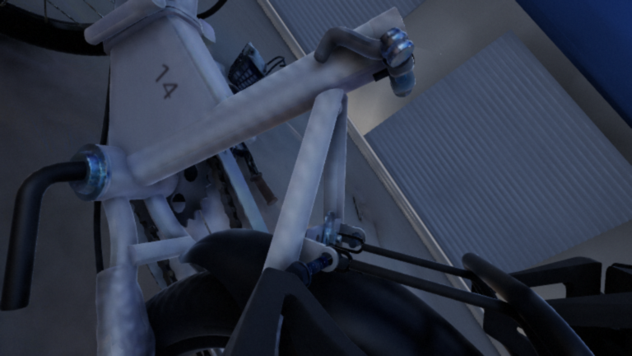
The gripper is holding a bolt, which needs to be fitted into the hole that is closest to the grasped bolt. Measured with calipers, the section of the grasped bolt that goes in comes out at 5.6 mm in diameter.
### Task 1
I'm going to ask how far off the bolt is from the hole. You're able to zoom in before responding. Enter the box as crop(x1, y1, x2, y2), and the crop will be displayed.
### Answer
crop(290, 220, 390, 320)
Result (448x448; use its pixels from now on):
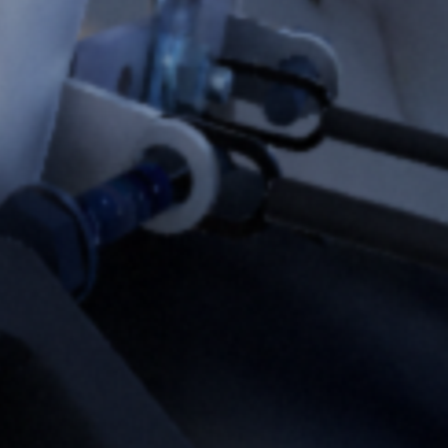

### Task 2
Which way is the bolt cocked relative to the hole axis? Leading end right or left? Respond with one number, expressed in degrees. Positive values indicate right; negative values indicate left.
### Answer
17

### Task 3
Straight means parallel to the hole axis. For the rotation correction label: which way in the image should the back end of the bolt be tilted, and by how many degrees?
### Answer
Right, 17°

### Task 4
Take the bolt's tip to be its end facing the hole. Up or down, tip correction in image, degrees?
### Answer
Down 6°

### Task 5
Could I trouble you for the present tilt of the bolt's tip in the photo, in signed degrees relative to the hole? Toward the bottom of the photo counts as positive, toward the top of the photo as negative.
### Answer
-6°

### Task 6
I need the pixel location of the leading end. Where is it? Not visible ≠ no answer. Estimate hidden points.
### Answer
(150, 187)

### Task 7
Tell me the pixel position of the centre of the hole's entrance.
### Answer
(161, 178)

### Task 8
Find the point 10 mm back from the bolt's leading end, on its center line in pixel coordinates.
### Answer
(94, 218)

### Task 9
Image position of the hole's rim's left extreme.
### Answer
(130, 175)

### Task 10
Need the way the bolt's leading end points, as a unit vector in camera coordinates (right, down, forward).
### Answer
[0.60, -0.07, 0.80]

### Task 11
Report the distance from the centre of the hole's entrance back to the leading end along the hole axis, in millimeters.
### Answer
3.4

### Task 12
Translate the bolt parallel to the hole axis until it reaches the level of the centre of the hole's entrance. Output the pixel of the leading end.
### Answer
(160, 180)
